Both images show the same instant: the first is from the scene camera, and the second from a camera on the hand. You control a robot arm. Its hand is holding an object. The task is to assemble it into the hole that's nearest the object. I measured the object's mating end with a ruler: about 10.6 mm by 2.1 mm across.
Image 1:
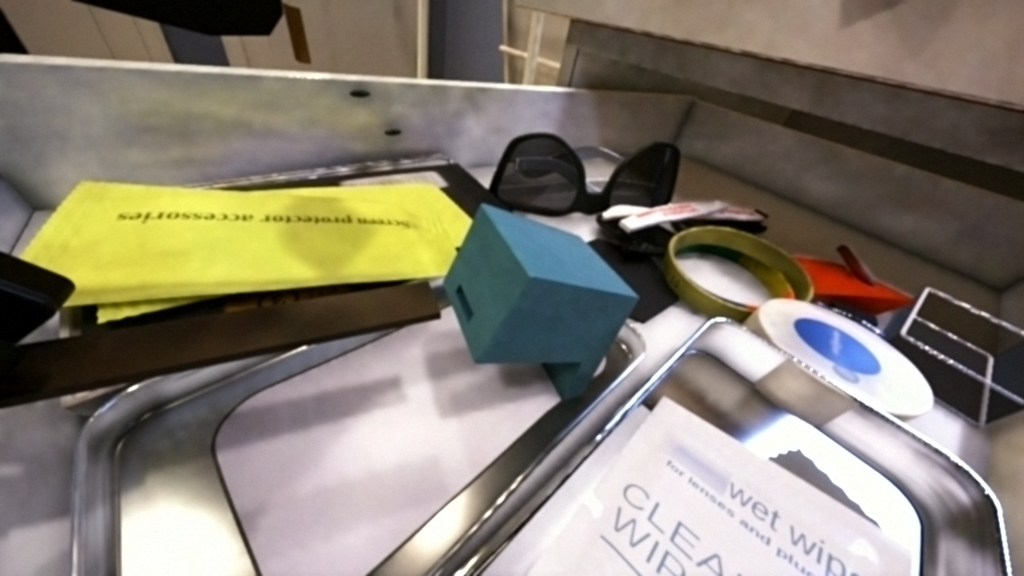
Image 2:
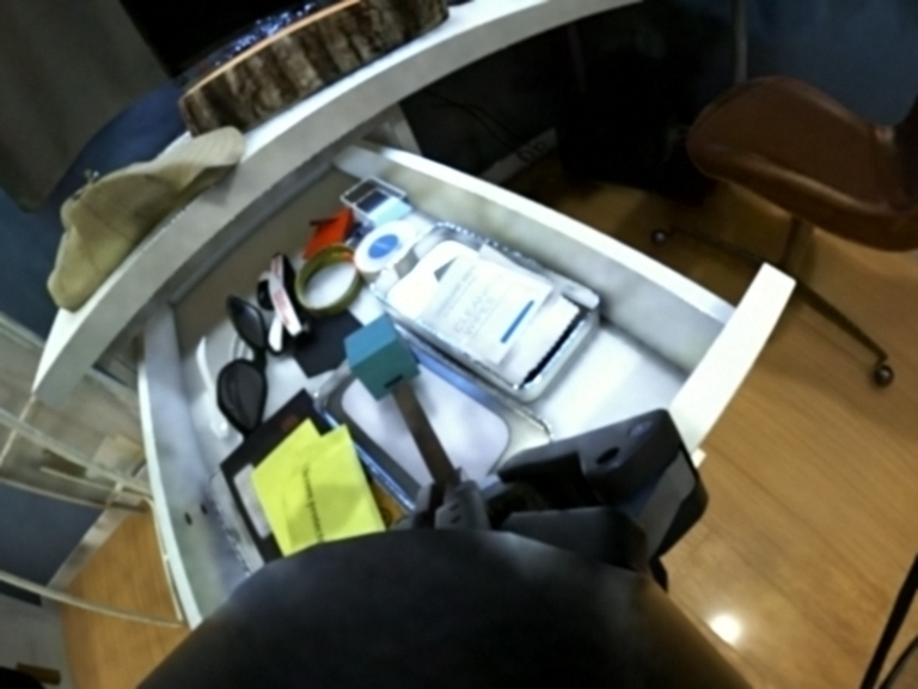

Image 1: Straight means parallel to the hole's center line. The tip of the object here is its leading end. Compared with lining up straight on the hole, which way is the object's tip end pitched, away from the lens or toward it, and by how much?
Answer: Toward the lens, 17°
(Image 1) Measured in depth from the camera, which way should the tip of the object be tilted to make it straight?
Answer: Away from the camera
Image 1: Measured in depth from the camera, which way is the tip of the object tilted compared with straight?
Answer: Toward the camera
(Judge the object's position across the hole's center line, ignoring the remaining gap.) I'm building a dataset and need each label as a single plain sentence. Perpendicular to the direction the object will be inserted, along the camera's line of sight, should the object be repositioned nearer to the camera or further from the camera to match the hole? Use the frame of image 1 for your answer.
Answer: It should be repositioned further from the camera.
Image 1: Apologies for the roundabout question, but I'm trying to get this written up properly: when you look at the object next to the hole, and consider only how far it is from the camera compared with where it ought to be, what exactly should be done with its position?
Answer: Move it farther from the camera
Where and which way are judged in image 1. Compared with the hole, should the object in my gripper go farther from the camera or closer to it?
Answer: It should go farther from the camera.
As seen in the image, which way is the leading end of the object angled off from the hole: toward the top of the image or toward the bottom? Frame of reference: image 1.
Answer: top
